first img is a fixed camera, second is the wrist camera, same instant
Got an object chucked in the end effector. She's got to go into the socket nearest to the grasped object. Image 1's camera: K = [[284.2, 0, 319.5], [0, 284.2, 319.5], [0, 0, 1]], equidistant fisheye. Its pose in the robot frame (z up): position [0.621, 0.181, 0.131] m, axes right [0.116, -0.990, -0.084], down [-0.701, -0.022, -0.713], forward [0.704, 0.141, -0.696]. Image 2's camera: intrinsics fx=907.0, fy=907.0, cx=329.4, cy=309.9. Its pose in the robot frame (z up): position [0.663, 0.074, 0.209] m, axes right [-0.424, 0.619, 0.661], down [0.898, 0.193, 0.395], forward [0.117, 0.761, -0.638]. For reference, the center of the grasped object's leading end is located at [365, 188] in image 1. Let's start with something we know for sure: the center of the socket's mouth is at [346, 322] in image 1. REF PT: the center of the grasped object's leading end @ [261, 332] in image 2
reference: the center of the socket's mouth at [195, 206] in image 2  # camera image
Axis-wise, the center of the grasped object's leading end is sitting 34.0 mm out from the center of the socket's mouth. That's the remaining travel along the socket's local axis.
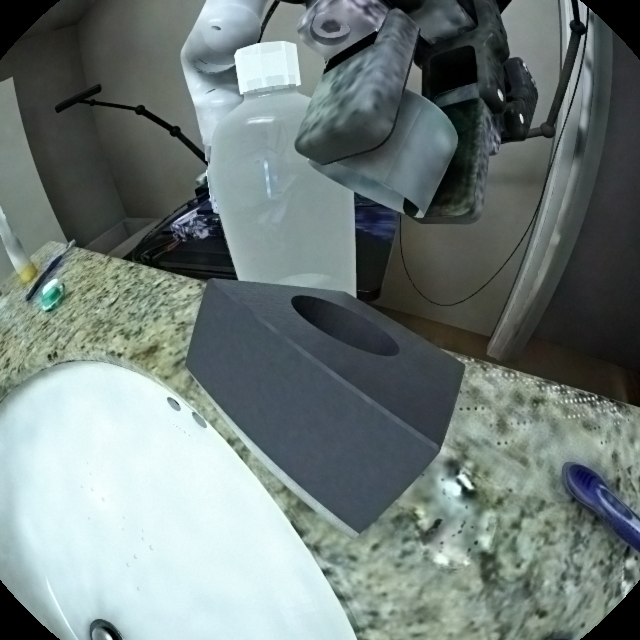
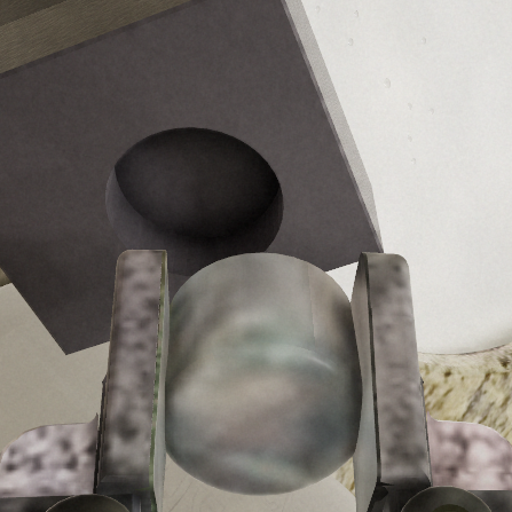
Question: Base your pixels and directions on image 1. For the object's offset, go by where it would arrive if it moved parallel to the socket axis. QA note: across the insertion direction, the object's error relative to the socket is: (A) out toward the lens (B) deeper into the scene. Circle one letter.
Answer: A

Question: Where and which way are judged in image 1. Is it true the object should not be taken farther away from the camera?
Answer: No

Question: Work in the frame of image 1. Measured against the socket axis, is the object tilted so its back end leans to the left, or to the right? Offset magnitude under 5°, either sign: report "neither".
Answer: neither

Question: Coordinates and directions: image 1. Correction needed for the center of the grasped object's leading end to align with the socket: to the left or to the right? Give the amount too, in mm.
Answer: Right, 10.3 mm

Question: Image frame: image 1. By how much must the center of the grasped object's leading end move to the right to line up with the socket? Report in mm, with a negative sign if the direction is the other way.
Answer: 10.3

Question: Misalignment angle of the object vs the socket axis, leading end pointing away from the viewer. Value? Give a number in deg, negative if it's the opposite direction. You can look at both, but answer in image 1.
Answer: 2.2

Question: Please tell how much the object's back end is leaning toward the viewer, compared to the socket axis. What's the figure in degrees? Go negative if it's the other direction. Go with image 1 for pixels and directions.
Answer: 2.2
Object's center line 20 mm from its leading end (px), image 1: [399, 122]
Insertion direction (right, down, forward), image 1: [-0.41, 0.87, 0.29]
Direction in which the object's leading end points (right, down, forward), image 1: [-0.42, 0.85, 0.32]
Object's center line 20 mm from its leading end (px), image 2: [262, 418]
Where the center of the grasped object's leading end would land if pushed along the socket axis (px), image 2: [260, 215]
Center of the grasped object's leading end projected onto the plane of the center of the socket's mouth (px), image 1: [308, 312]
